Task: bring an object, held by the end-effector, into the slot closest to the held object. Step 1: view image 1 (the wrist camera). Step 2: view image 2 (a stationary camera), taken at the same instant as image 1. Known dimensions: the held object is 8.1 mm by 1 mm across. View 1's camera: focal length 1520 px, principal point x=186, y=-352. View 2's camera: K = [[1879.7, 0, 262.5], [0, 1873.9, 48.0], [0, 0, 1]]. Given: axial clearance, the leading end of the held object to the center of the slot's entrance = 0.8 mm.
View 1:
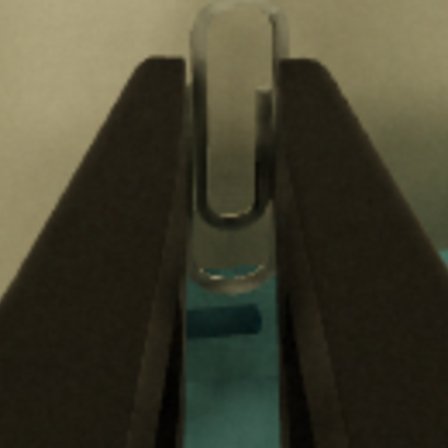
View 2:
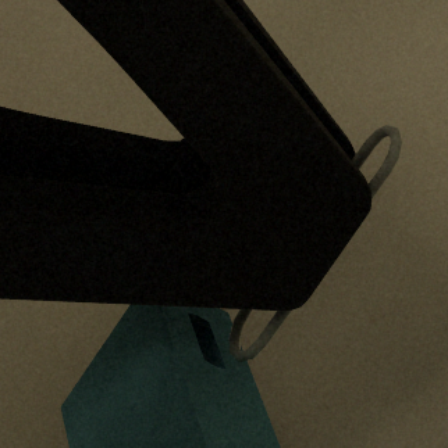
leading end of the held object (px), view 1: x=232, y=292
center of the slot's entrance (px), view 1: x=198, y=323
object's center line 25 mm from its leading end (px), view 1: x=231, y=40
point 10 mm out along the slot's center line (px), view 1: x=197, y=229
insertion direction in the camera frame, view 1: [0.01, 0.89, 0.46]
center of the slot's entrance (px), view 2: x=206, y=340
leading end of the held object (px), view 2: x=231, y=356
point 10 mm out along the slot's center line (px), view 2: x=260, y=263
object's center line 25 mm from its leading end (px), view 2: x=371, y=160
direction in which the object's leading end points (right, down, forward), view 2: [-0.55, 0.80, 0.22]
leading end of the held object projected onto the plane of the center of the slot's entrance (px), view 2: x=227, y=362
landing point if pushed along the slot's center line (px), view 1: x=232, y=299
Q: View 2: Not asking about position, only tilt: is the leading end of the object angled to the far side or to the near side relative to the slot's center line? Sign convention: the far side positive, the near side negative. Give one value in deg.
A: 0
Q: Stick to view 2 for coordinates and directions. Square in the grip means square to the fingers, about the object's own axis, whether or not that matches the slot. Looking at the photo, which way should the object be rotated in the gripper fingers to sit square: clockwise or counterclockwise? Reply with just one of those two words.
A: clockwise
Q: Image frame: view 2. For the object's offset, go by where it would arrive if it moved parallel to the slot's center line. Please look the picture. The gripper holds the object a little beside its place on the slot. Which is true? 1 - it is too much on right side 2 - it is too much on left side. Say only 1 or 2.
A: 1
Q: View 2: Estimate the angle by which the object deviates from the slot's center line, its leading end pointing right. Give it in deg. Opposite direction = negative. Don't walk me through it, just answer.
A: -1
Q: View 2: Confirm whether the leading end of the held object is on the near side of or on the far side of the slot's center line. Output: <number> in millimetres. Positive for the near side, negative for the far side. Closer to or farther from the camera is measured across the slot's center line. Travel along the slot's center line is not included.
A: 1.6
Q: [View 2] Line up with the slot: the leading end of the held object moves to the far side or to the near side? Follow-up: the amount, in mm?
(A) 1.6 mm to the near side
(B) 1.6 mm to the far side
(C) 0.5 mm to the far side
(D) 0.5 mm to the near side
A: B
